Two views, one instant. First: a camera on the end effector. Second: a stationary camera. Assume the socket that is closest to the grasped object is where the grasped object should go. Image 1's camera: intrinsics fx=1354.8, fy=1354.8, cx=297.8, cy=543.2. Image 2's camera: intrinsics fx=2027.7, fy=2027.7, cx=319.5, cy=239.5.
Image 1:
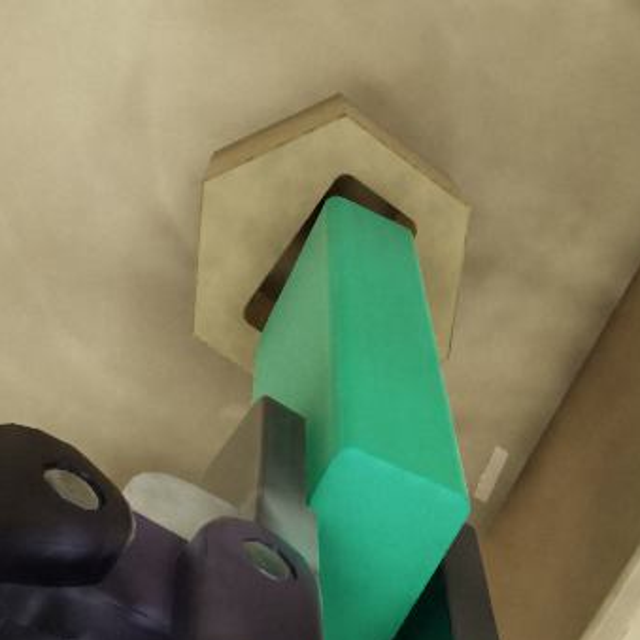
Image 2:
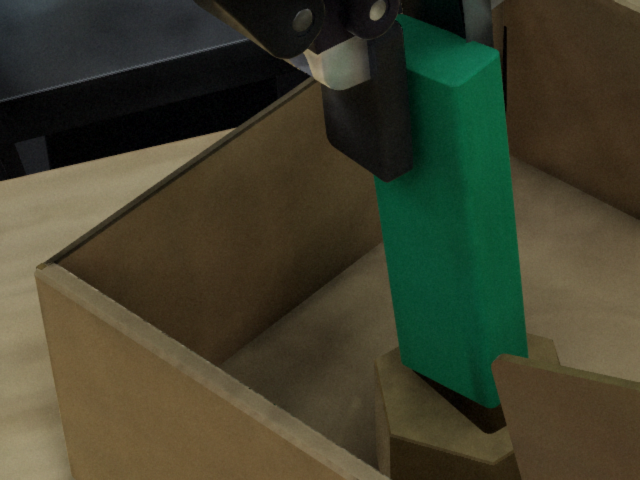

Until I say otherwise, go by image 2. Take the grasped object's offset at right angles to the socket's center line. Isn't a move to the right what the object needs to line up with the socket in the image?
Yes
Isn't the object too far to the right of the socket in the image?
No
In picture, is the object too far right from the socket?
No
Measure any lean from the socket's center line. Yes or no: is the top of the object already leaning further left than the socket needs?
yes
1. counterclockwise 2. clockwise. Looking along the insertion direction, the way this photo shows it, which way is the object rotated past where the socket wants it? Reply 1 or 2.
1
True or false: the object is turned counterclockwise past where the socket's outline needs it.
True
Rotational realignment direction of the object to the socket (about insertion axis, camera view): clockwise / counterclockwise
clockwise
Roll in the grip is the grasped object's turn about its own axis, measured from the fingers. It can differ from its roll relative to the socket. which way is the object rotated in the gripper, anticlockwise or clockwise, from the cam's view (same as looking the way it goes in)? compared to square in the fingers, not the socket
anticlockwise
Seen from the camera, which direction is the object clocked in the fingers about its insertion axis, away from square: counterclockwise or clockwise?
counterclockwise
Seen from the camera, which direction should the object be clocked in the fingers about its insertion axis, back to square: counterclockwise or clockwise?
clockwise
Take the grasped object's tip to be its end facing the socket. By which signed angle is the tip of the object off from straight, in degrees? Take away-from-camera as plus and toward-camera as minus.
-2°
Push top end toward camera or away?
toward
